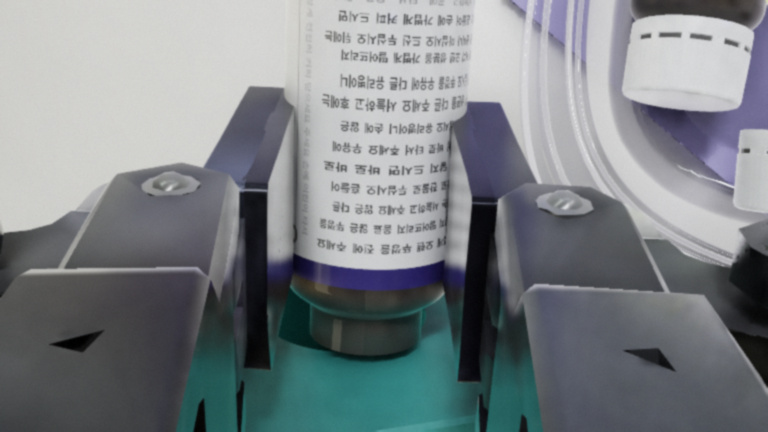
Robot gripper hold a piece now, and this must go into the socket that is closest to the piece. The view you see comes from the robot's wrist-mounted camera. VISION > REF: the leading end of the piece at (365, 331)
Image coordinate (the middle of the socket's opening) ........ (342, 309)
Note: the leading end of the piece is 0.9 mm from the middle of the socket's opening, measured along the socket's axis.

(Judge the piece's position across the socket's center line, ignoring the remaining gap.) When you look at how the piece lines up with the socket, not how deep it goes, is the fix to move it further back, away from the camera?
Yes
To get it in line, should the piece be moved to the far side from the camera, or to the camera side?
To the far side from the camera, 8 mm.
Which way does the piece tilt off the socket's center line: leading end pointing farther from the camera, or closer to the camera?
Closer
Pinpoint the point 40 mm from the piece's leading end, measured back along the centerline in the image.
(378, 49)
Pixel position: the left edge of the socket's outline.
(259, 306)
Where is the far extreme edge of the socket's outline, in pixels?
(345, 274)
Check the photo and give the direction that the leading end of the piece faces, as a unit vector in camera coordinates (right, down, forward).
[-0.05, 0.96, 0.27]
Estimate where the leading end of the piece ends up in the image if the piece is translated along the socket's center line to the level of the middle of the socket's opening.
(365, 336)
